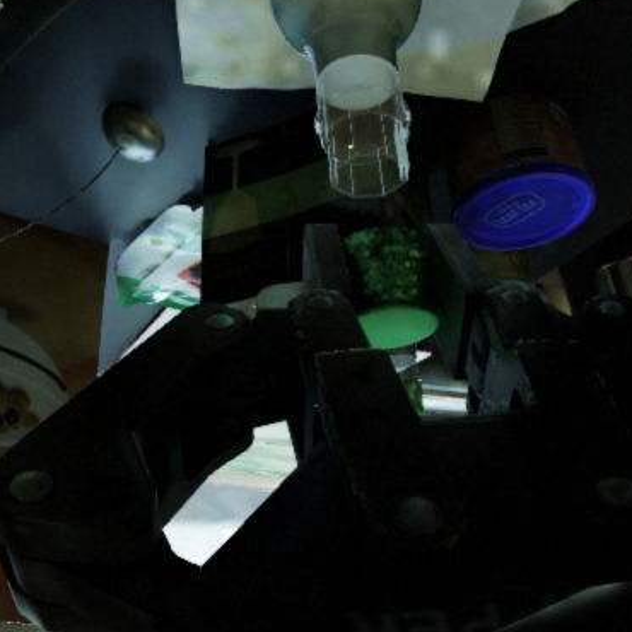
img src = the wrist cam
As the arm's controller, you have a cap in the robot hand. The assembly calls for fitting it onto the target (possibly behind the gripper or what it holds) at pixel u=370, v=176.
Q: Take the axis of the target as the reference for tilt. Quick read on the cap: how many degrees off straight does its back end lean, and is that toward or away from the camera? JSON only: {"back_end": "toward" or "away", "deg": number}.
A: {"back_end": "toward", "deg": 2}
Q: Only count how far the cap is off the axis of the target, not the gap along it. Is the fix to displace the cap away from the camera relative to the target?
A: No
